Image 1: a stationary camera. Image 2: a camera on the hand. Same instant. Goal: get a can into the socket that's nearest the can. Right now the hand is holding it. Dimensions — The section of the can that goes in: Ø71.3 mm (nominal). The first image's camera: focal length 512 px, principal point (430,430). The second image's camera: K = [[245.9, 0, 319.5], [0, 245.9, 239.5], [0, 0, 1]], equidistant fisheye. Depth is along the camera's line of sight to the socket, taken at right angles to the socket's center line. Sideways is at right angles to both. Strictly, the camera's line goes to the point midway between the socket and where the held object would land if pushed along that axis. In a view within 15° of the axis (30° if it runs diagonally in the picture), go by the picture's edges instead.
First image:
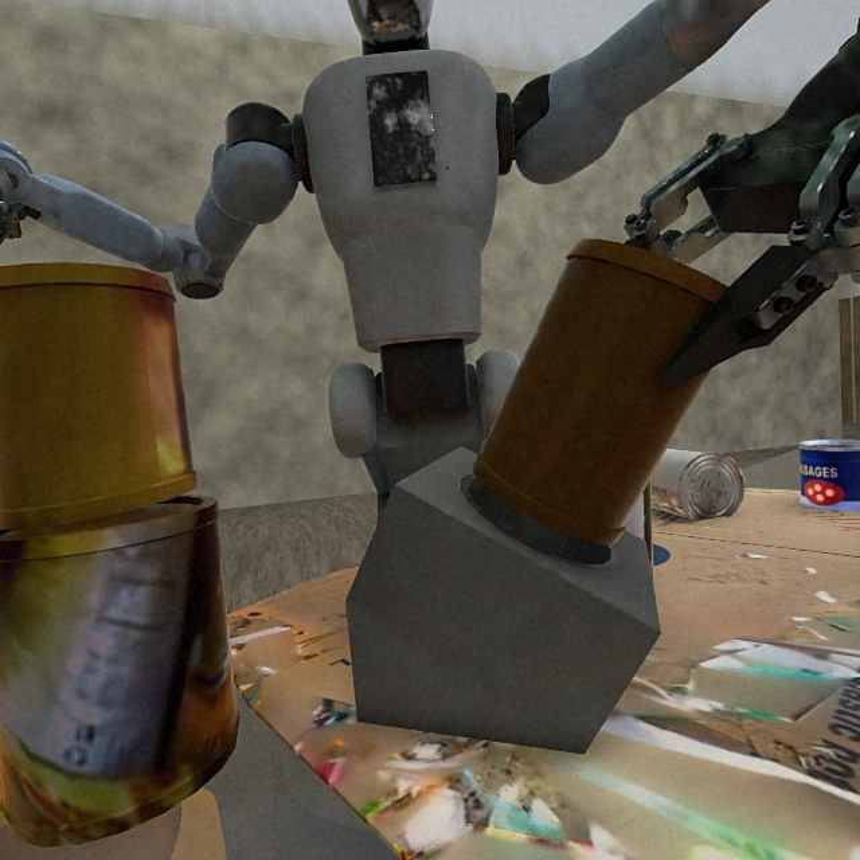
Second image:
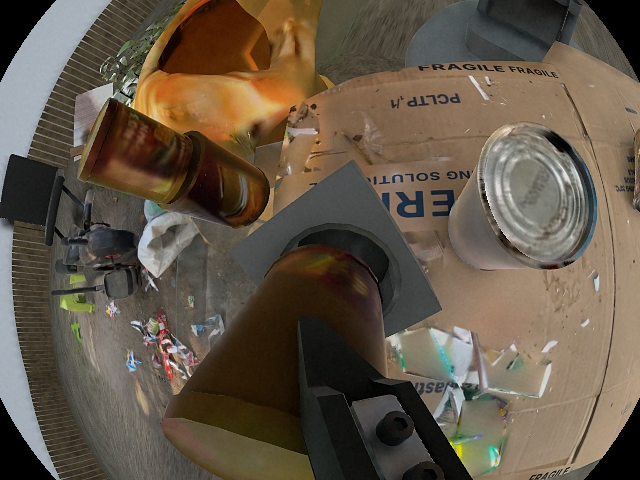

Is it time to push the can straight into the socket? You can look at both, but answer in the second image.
No. Shift the can 7.4 mm right and 5.6 mm towards the camera. Then push it straight in.
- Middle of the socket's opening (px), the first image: (538,516)
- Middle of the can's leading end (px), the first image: (542,500)
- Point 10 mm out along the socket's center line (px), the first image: (547,498)
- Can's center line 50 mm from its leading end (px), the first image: (593,400)
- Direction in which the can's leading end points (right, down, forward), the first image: [-0.38, 0.89, 0.24]
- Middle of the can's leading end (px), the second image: (322,298)
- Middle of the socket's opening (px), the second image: (337,284)
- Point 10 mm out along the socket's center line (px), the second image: (336,292)
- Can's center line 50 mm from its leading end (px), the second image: (305,357)
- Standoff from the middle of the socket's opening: 10.6 mm
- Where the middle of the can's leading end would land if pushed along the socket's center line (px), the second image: (324,289)
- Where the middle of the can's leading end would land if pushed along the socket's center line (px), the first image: (532,520)
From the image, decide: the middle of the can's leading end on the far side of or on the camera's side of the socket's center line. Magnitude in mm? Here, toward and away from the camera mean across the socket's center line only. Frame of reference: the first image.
Camera's side, 9.1 mm
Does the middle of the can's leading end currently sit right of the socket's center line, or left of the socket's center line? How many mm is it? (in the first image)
Left, 1.5 mm
